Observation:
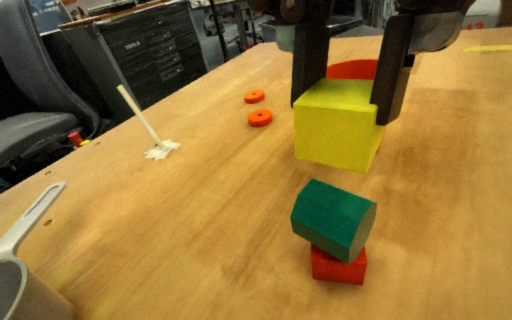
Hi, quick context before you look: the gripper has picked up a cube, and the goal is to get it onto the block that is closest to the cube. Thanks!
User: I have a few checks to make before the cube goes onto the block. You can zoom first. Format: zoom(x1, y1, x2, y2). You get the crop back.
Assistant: zoom(240, 80, 420, 260)
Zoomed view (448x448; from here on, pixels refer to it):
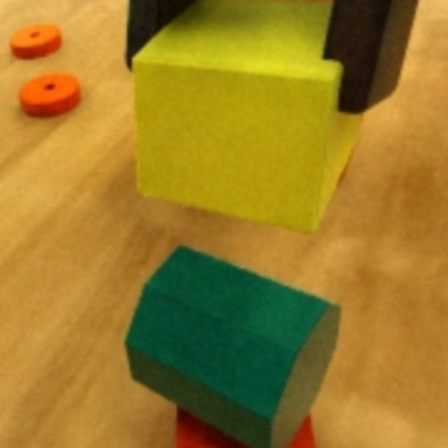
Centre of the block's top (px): [231, 291]
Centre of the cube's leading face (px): [246, 169]
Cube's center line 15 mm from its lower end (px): [246, 105]
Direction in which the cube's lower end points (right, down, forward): [0.21, 0.77, 0.60]
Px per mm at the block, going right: 4.5
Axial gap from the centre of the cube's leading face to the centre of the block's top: 32.8 mm
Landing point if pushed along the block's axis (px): [245, 281]
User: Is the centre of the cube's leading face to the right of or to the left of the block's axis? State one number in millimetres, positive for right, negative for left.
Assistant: 3.3
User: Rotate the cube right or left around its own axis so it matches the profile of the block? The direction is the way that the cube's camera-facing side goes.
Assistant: Left
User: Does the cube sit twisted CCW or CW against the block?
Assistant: It sits twisted 7.6° CCW.
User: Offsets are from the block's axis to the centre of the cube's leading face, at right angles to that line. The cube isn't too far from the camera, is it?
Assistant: Yes, it is.
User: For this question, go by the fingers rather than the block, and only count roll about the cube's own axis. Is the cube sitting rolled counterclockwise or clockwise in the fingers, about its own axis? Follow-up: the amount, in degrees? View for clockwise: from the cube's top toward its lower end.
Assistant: 5.7° counterclockwise
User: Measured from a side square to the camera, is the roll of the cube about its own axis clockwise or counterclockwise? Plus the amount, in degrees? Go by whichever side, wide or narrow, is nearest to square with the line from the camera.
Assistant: 20.1° clockwise
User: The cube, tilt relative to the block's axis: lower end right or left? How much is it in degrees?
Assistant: 0.4° right
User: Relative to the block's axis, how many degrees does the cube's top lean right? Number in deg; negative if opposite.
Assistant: -0.4
